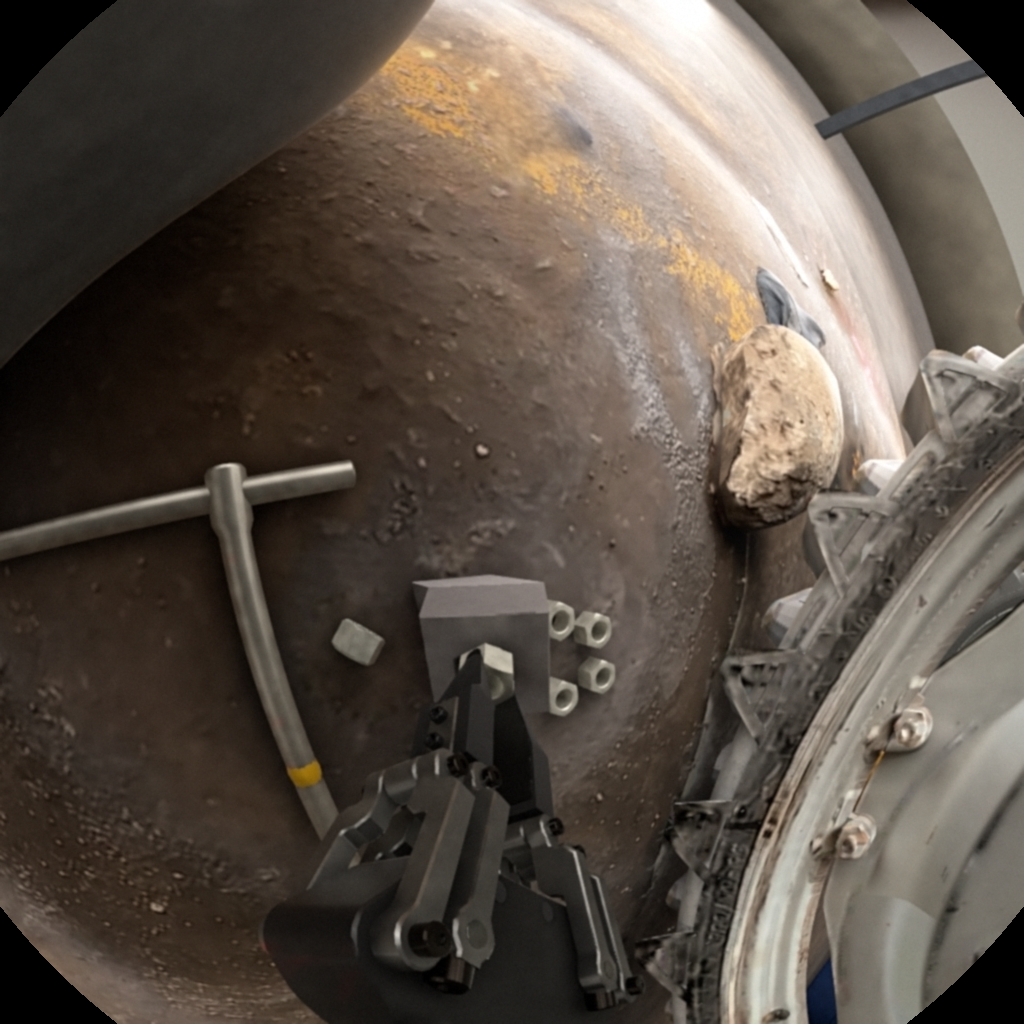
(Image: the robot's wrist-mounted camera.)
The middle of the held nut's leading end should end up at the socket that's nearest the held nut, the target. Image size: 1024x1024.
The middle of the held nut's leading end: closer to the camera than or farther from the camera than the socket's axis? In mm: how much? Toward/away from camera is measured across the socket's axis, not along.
closer, 8.0 mm

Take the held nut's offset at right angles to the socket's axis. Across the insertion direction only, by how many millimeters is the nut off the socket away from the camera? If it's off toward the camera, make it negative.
-8.0 mm

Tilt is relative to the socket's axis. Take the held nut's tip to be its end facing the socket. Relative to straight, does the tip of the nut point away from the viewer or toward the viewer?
toward

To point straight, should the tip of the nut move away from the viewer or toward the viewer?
away

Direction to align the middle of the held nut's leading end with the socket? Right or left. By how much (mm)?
left, 2.5 mm

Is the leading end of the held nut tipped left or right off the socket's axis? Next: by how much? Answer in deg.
0 degrees
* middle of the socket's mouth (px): (481, 670)
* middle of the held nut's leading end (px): (487, 663)
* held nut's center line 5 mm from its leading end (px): (487, 671)
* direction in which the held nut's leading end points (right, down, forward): [-0.01, -0.35, 0.94]
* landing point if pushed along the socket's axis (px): (488, 655)
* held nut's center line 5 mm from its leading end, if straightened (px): (487, 671)
